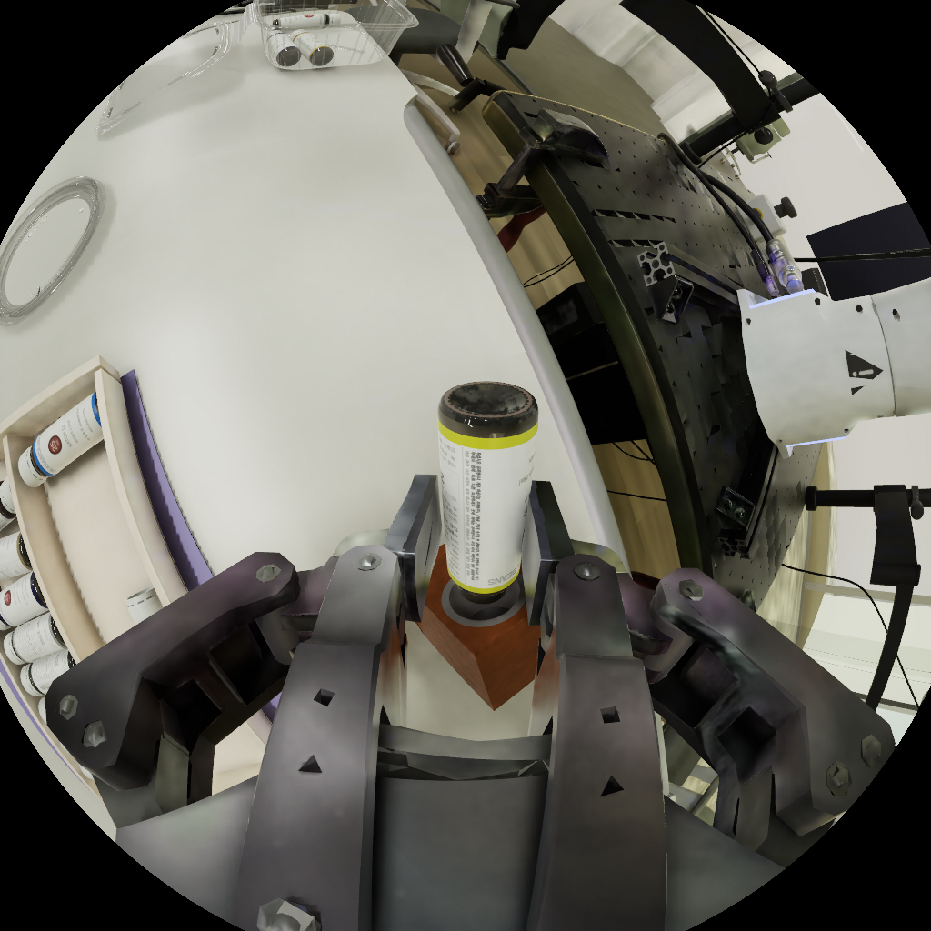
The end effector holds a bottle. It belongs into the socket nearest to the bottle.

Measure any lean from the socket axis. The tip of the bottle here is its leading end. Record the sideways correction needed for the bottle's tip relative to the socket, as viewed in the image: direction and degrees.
Right, 9°
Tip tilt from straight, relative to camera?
10° away from the camera.
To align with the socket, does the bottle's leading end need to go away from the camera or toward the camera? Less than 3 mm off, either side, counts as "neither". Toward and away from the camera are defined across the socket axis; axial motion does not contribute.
neither
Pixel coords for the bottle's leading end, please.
(482, 582)
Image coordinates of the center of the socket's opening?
(484, 592)
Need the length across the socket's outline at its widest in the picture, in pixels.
71 px
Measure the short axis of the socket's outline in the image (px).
51 px
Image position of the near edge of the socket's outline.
(490, 619)
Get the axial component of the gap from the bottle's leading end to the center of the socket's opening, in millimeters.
5.4 mm
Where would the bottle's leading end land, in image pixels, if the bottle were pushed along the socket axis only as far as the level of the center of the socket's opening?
(485, 593)
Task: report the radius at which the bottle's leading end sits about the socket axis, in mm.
0.5 mm
